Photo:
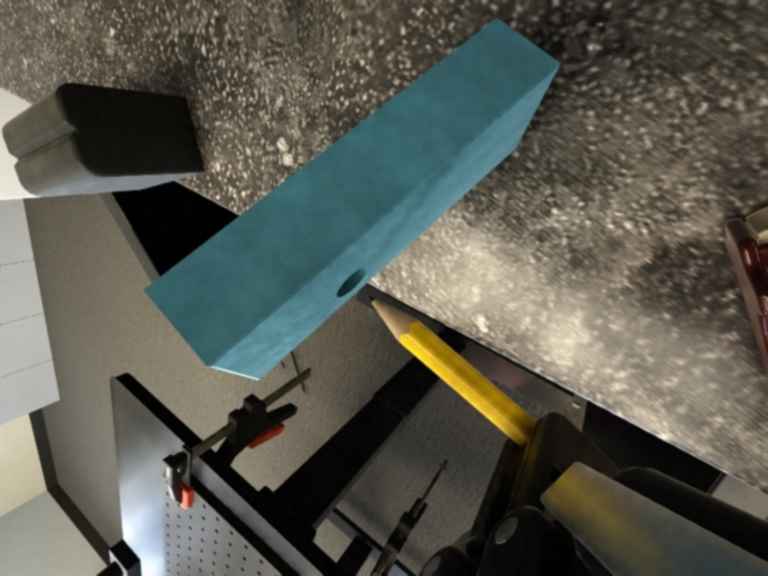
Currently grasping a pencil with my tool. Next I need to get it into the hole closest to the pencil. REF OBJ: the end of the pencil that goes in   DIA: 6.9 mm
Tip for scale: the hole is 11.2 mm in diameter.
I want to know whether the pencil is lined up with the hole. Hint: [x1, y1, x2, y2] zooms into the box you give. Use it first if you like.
[310, 240, 460, 390]
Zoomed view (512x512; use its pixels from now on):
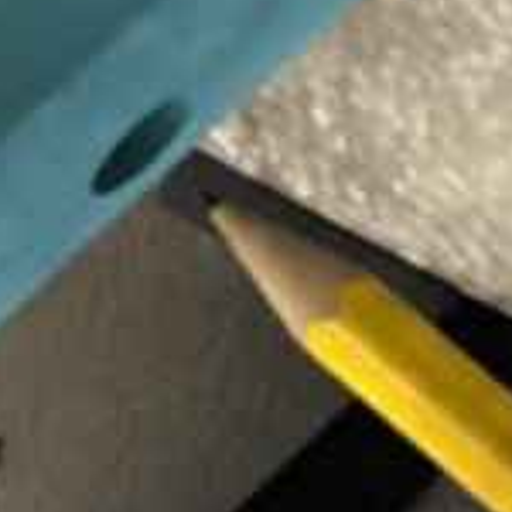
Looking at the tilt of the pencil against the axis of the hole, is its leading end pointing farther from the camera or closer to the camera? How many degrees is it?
Closer, 7°
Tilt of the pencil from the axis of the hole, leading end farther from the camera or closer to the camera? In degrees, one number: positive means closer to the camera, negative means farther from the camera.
+7
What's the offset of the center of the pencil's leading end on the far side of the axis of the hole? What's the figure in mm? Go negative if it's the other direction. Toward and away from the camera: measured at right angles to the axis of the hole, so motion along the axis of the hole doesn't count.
+2.8
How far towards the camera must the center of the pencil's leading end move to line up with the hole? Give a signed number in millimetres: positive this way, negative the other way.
+2.8
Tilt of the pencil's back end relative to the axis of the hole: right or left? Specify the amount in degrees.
Right, 4°
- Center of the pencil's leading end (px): (195, 188)
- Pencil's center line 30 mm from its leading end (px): (491, 442)
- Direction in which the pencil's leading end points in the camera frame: [-0.76, -0.65, 0.08]
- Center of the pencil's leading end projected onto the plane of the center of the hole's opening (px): (154, 147)
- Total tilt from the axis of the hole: 8°
